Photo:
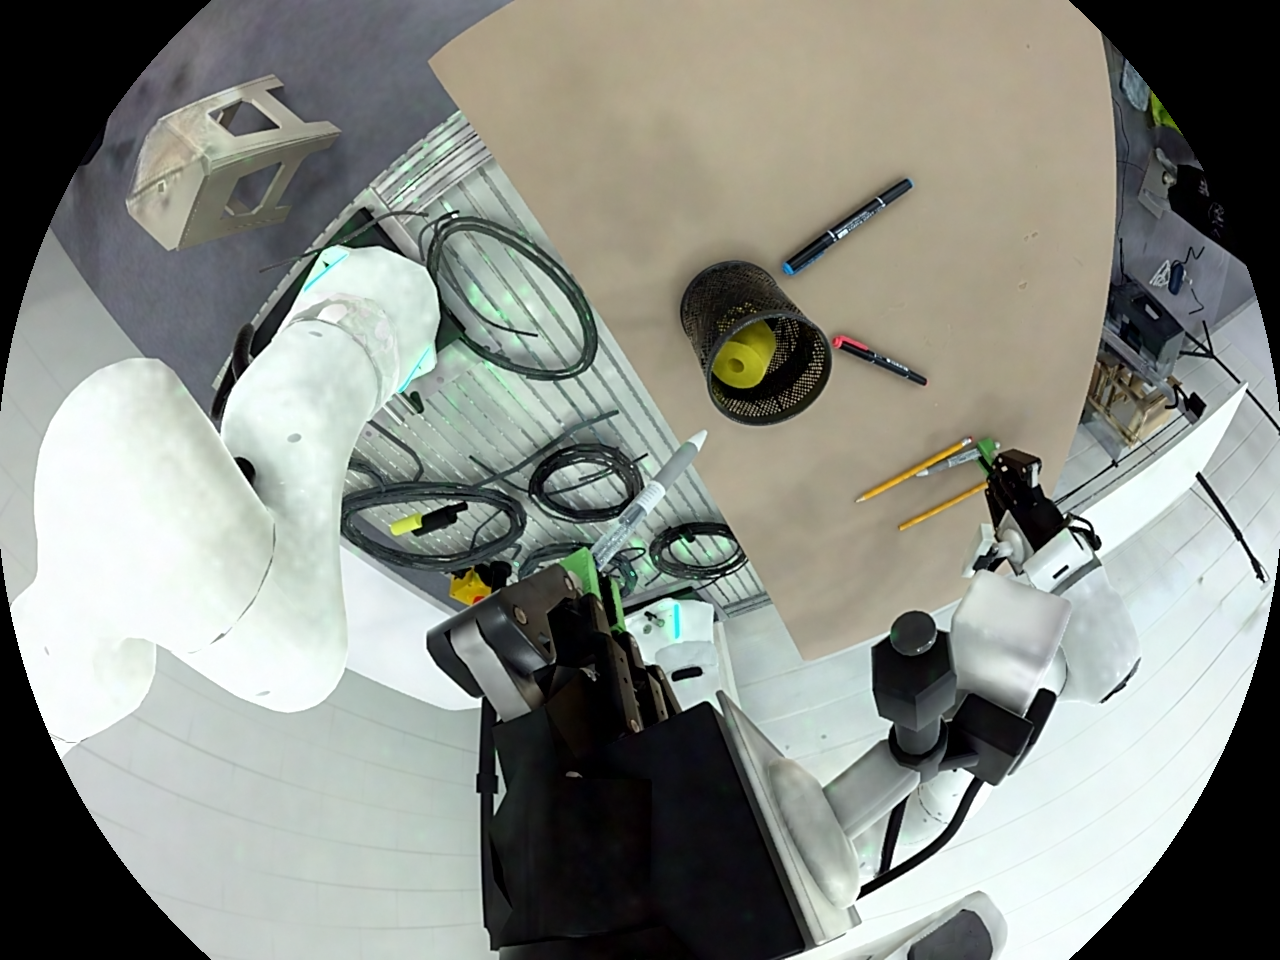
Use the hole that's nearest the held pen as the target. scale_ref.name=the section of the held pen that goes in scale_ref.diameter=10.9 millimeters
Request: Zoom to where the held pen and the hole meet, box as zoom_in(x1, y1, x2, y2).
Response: zoom_in(610, 320, 770, 480)
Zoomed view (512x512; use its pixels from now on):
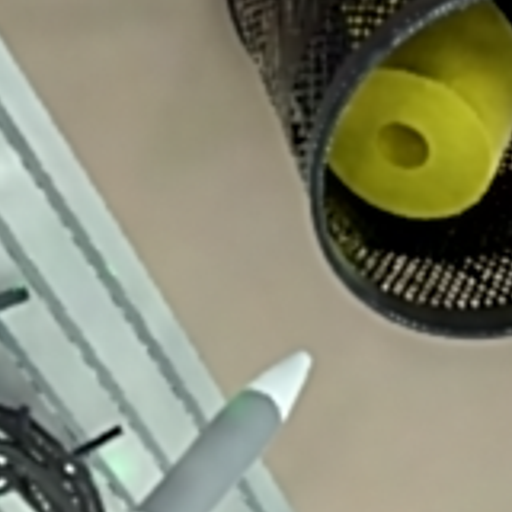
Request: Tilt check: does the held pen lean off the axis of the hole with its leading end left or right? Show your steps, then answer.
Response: Leading end at (303, 357)
30 mm back along its center line: (217, 459)
If it were straight, that would be at (239, 474)
The difference has a component of 26.8 px left
At about 5.69 px/mm, that's 26.8 / 5.69 = 4.7 mm
Its rear end leans asin(4.7 / 30) = 9° that way, so its leading end points right
Answer: right
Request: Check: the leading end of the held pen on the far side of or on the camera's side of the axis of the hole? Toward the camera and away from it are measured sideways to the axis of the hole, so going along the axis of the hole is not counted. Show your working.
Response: Leading end at (303, 357), hole at (402, 145)
Gap along the axis ≈ 61.2 mm
Pushed straight in, it lands at (408, 163)
Its miss has a component of 12.5 px away from the camera
Scale that way ≈ 3.41 px/mm
Offset = 12.5 / 3.41 = 3.7 mm
Answer: far side
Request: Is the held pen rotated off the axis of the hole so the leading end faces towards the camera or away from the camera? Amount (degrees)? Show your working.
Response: If it were straight, the held pen would be seen about 51° from end-on
It's seen about 51° from end-on
Its rear end leans 51 - 51 = 0°
Answer: 0°
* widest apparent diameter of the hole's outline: 58 px
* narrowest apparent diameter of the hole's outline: 42 px
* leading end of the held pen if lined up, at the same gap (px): (296, 339)
